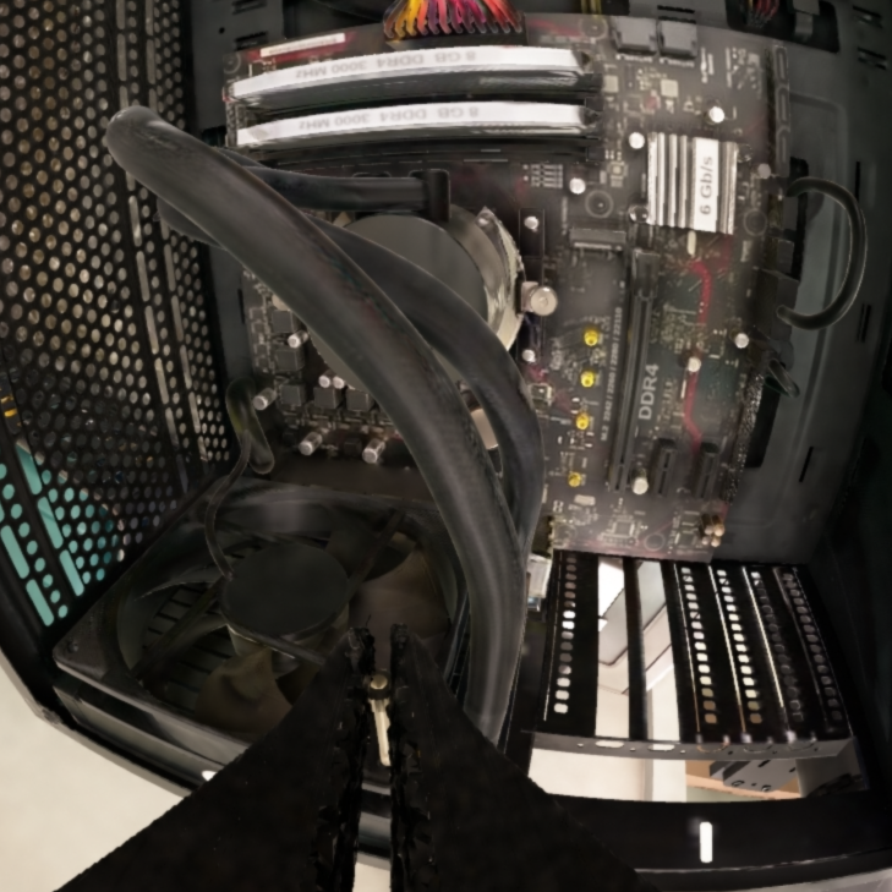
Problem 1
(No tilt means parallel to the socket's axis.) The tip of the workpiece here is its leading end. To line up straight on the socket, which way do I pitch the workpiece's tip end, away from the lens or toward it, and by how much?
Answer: Toward the lens, 3°
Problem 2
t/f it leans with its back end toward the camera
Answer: true
